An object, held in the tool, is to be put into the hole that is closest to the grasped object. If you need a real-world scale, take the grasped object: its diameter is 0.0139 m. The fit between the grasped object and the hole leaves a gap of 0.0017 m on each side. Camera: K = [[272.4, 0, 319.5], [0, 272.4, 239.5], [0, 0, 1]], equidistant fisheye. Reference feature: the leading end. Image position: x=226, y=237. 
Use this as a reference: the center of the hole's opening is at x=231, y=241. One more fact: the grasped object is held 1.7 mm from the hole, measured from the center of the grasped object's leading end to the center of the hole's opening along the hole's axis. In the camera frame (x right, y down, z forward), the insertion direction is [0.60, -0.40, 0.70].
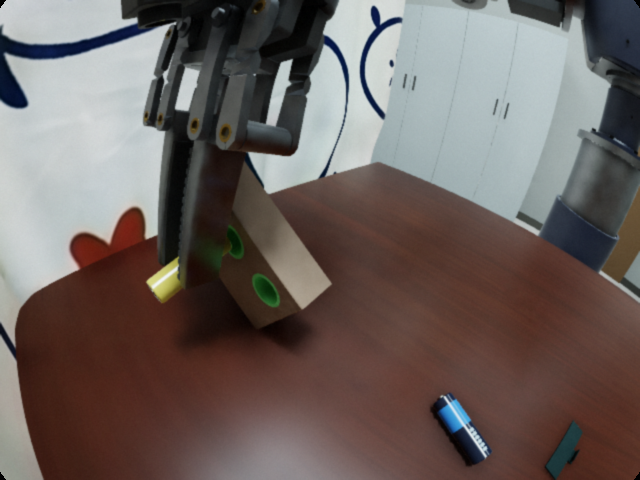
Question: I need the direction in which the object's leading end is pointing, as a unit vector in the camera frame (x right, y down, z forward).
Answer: [0.59, -0.55, 0.59]
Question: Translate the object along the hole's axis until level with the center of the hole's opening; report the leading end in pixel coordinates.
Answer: x=228, y=236
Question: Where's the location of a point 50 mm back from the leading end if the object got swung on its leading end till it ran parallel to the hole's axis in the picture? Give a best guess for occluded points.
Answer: x=146, y=279
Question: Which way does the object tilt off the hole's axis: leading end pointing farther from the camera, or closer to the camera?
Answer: closer
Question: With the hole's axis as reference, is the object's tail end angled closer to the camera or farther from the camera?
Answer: farther
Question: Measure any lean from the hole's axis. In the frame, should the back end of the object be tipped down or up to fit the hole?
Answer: up
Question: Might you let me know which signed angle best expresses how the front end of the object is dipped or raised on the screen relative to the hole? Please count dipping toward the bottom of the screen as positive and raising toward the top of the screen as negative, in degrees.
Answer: -9°
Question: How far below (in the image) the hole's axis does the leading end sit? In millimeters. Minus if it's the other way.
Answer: -3
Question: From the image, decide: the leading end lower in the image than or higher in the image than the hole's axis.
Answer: higher
